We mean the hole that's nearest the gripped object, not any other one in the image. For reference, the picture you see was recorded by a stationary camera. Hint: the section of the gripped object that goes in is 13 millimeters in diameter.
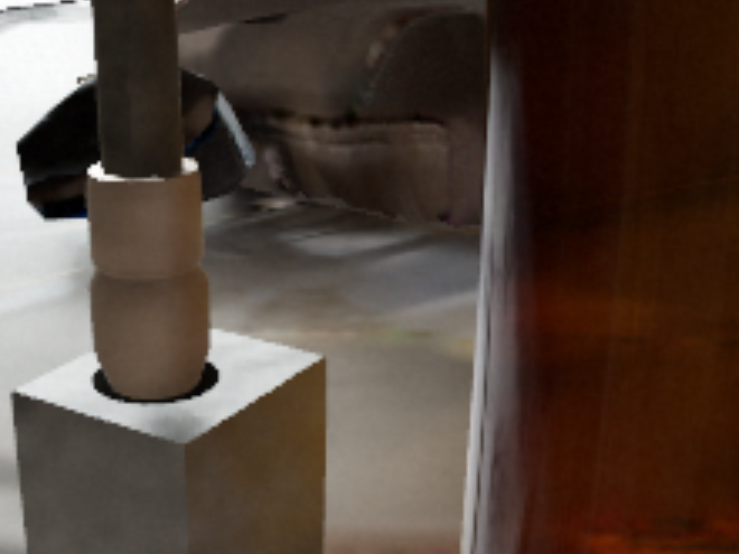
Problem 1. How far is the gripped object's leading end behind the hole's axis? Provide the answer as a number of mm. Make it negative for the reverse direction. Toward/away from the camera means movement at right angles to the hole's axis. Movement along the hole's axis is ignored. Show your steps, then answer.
Lower end at (154, 389), hole at (155, 377)
Gap along the axis ≈ 1.7 mm
Pushed straight in, it lands at (155, 403)
Its miss has a component of 26.5 px toward the viewer
Scale that way ≈ 3.57 px/mm
Offset = 26.5 / 3.57 = 7.4 mm
=> -7.4
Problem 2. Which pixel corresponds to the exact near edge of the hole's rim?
(157, 404)
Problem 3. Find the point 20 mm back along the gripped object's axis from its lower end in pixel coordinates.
(145, 219)
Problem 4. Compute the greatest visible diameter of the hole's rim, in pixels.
128
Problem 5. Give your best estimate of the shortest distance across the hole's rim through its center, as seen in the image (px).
52
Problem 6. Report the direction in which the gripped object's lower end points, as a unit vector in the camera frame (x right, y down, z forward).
[0.06, 0.93, 0.35]
